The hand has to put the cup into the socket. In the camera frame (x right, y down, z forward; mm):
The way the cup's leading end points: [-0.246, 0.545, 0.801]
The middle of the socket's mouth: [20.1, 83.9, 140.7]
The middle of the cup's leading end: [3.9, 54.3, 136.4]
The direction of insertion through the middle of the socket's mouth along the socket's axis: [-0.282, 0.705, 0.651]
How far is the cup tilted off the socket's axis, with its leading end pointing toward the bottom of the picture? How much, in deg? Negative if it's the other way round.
-13
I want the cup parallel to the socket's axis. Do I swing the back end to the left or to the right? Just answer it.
right
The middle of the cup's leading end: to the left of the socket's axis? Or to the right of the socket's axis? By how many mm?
22.5 mm left
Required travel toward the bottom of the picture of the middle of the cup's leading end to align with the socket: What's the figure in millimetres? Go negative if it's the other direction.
16.9
